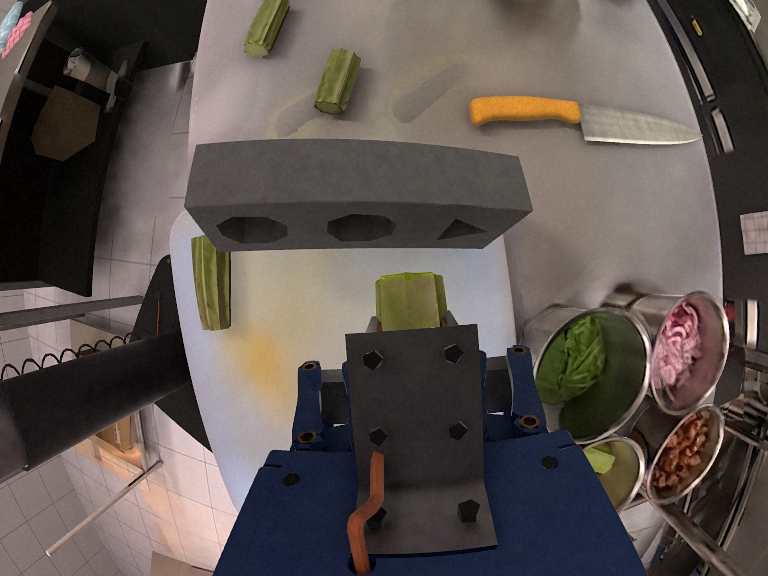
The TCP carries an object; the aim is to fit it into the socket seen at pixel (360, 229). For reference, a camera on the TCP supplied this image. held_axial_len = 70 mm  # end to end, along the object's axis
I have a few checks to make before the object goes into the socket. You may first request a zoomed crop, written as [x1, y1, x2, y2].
[280, 140, 510, 370]
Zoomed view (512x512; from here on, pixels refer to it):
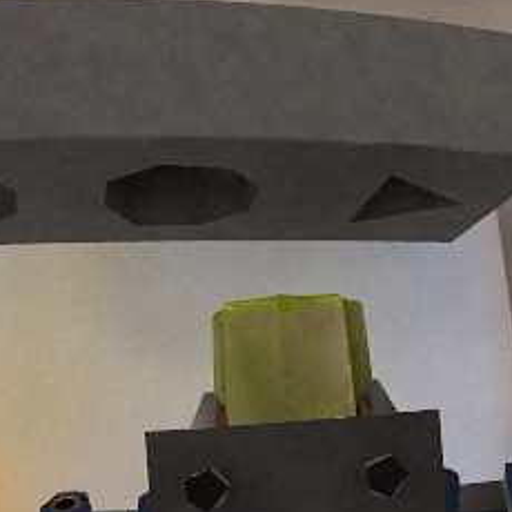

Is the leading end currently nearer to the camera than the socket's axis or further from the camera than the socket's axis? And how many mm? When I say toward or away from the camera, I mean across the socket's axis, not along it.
9.8 mm nearer

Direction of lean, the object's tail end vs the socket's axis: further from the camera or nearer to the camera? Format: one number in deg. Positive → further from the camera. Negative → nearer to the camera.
5.2

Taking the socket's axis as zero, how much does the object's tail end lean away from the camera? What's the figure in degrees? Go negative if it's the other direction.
5.2

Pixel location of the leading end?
x=283, y=306

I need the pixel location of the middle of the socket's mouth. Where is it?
x=178, y=198

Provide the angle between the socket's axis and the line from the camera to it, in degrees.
66.9

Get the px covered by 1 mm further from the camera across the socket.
1.4

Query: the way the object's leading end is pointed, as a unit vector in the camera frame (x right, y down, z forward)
[-0.07, -0.99, 0.13]

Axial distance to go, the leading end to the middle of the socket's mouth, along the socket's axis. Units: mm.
36.0 mm

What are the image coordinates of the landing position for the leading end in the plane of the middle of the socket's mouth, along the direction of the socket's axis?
x=270, y=177
